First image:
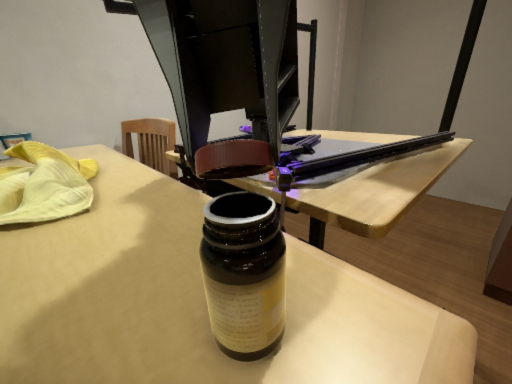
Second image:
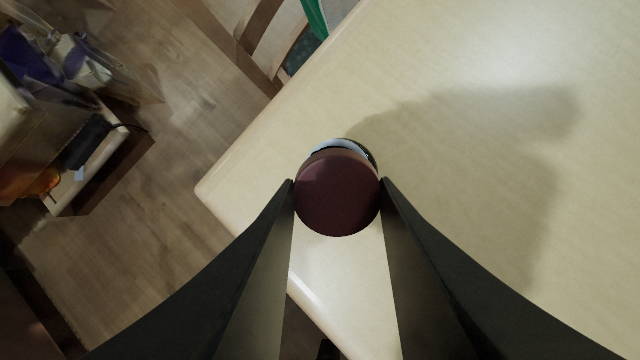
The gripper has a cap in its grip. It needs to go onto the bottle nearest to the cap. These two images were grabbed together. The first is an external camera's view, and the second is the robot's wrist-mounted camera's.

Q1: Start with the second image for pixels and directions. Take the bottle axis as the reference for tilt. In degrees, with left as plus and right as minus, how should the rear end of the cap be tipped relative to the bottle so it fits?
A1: +6°
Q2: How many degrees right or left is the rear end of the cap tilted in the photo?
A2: 6° right.
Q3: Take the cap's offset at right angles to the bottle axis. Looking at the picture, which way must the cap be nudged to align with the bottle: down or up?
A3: Up
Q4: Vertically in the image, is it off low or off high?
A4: Low
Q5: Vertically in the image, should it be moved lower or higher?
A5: Higher
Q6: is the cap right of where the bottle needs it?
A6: yes
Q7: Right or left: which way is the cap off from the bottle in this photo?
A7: It's off to the right.
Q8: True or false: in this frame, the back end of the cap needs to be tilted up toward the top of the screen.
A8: True
